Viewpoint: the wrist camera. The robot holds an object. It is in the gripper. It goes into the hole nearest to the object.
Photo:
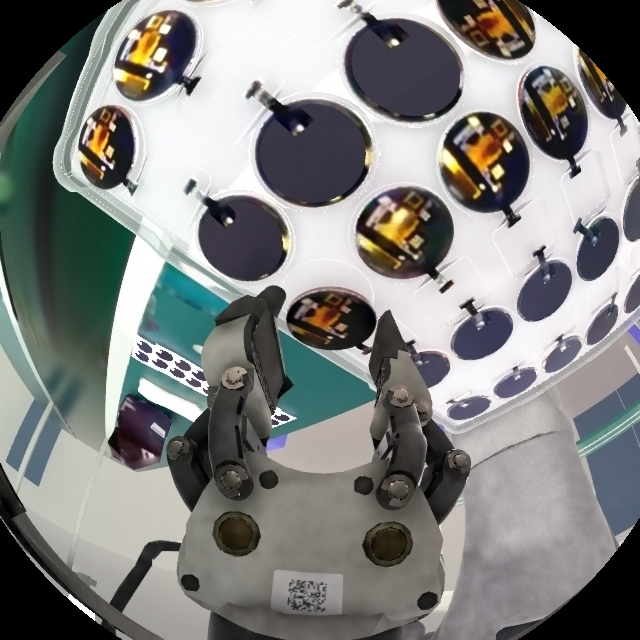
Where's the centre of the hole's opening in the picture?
x=326, y=302
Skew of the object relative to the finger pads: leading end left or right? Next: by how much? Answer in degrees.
Unclear from this view: somewhere between 5 degrees left and 25 degrees right. A closer look or another angle would help.
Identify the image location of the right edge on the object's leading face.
x=375, y=322
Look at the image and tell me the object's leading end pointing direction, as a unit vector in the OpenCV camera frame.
[0.05, -0.74, 0.66]
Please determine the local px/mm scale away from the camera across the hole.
1.5
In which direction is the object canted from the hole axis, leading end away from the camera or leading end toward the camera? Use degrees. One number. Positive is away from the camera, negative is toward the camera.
-6
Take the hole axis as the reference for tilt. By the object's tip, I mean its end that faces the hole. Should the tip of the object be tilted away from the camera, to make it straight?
Yes
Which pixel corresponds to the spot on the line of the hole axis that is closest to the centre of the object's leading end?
x=325, y=310
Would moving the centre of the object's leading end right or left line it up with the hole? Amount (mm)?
Left, 3 mm
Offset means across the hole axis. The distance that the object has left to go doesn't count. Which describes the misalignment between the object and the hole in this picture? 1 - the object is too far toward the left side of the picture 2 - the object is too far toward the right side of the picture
2
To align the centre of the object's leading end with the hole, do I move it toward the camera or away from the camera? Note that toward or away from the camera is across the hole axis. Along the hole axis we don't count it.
Toward
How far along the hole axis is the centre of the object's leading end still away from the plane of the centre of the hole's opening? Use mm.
7 mm
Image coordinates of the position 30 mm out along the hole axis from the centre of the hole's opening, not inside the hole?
x=322, y=345
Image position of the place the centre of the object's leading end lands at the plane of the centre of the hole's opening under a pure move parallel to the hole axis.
x=331, y=311
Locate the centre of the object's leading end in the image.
x=331, y=319
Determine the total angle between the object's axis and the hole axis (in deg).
6 degrees
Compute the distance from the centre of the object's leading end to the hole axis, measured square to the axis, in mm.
7 mm
